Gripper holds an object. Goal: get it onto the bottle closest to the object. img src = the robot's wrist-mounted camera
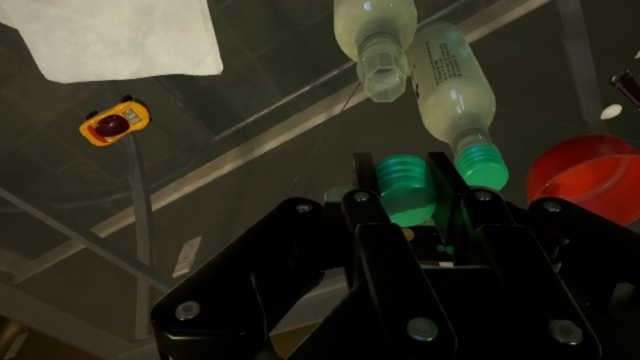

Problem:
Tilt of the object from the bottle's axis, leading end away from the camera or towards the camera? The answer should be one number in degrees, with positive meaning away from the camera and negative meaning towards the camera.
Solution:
-1
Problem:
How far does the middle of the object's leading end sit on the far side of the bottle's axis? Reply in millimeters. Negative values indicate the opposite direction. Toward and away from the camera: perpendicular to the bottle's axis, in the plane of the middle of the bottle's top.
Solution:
17.7
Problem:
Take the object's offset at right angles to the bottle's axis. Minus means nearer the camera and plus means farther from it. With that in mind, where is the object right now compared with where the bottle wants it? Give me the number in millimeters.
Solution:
+17.7 mm
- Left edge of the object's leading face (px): [368, 181]
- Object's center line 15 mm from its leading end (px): [403, 203]
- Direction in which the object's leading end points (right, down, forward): [0.02, -0.71, 0.71]
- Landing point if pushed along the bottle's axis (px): [389, 116]
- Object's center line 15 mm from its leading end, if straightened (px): [403, 203]
